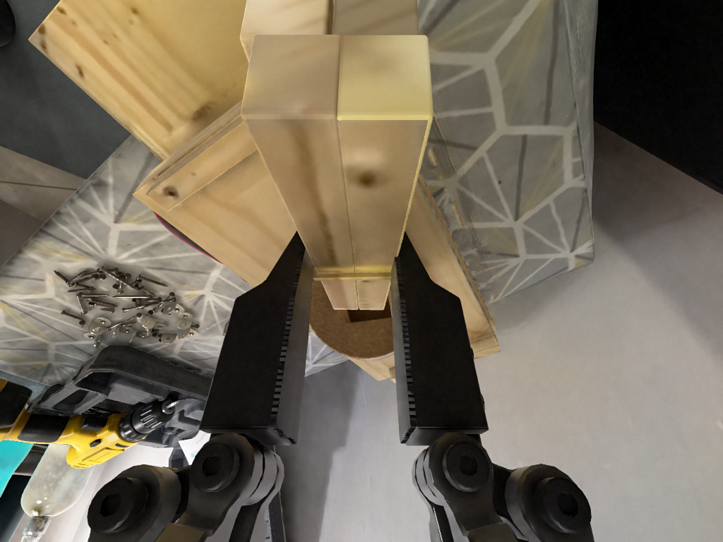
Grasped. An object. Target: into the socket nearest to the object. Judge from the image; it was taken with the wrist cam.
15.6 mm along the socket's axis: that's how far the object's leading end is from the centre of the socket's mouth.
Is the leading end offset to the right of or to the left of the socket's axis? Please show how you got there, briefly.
Leading end at (356, 283), socket at (364, 294)
Gap along the axis ≈ 15.6 mm
Pushed straight in, it lands at (359, 291)
Its miss has a component of 4.9 px to the left
Scale that way ≈ 1.91 px/mm
Offset = 4.9 / 1.91 = 2.6 mm
So: Left
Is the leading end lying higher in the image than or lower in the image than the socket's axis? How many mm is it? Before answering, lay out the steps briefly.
Leading end at (356, 283), socket at (364, 294)
Gap along the axis ≈ 15.6 mm
Pushed straight in, it lands at (359, 291)
Its miss has a component of 3.2 px toward the top of the picture
Scale that way ≈ 1.87 px/mm
Offset = 3.2 / 1.87 = 1.7 mm
So: Higher, 1.7 mm
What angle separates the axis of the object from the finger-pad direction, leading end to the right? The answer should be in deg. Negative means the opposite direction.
0
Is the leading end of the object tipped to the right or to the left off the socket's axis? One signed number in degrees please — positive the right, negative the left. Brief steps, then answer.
Leading end at (356, 283)
50 mm back along its center line: (352, 240)
If it were straight, that would be at (342, 241)
The difference has a component of 10.1 px to the right
At about 3.09 px/mm, that's 10.1 / 3.09 = 3.3 mm
Its rear end leans asin(3.3 / 50) = 4° that way, so its leading end points to the left
So: -4
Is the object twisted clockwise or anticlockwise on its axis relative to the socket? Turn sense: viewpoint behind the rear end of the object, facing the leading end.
Clockwise
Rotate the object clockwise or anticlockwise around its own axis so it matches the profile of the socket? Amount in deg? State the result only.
Anticlockwise, 7°
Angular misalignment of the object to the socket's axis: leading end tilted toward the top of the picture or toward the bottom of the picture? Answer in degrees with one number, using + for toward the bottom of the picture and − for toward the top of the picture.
1
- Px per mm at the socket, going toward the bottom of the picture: 1.9
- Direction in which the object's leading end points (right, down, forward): [0.01, 0.32, 0.95]
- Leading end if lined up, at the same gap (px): (362, 286)
